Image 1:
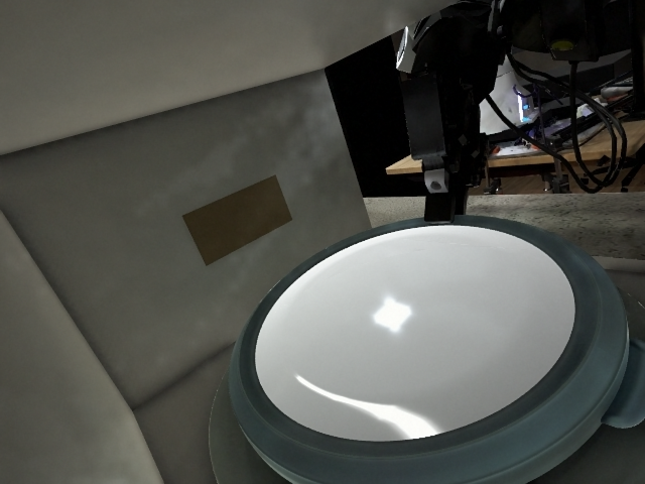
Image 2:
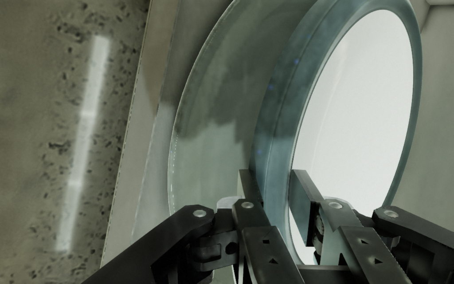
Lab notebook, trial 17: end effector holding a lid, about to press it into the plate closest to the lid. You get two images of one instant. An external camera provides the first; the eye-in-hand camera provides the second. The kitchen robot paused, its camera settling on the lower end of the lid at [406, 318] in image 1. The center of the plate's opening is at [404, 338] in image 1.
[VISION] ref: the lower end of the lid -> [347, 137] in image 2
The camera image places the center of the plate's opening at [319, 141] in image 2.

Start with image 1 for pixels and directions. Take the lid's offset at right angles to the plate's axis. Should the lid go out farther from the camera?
Yes
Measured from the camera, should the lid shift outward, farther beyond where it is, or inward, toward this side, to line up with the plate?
Outward
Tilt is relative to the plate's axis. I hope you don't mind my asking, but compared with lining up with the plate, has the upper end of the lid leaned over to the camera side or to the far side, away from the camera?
Camera side
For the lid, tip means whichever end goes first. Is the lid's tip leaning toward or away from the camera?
It's leaning away from the camera.
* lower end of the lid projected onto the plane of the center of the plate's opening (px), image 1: [413, 344]
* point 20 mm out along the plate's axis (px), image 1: [397, 313]
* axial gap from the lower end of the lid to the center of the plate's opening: 20 mm
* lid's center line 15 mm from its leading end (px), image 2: [367, 141]
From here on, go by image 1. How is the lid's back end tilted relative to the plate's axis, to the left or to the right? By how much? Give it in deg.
left, 1.3°
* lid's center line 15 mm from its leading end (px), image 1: [400, 299]
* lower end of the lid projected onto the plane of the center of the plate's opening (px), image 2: [324, 130]
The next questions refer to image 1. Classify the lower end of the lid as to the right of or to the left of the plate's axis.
right
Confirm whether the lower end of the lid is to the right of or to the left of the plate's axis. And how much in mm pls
right, 4 mm
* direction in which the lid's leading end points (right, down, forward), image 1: [0.34, 0.85, 0.41]
